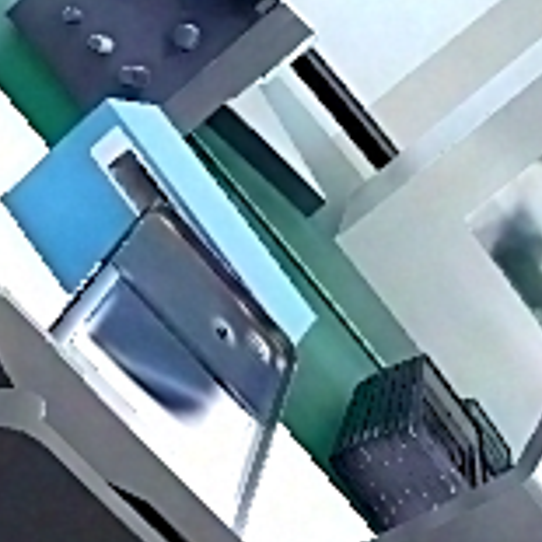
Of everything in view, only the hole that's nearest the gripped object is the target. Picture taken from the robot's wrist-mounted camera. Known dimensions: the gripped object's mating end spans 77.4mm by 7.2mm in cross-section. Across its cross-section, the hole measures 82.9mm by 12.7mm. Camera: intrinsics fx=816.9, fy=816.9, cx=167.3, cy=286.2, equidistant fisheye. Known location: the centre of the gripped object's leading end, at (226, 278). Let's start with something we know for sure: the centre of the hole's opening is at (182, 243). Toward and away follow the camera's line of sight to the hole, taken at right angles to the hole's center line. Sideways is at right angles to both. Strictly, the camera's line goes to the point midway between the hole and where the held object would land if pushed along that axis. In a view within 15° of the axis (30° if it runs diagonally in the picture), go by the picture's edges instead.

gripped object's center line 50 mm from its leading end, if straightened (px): (184, 303)
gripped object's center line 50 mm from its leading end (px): (189, 350)
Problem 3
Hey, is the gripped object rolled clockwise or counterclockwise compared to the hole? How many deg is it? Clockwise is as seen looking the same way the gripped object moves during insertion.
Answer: clockwise, 0.3°
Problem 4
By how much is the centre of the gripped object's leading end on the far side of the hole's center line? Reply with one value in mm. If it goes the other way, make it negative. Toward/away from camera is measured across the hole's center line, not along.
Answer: -13.7
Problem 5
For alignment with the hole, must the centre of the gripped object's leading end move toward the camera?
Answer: no
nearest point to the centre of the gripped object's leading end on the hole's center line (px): (172, 246)
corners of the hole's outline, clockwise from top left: (105, 167), (129, 146), (261, 322), (234, 341)
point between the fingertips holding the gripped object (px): (105, 530)
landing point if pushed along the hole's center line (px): (234, 274)
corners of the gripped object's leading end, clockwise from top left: (155, 212), (169, 201), (294, 342), (280, 351)
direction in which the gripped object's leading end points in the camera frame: [0.29, -0.45, 0.85]
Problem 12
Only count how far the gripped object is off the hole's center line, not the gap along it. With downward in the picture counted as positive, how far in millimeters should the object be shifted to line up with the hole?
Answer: -18.5 mm
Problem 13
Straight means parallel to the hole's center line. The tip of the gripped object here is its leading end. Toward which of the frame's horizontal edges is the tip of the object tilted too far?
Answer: Toward the top edge
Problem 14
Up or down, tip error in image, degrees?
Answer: Up 16.5°
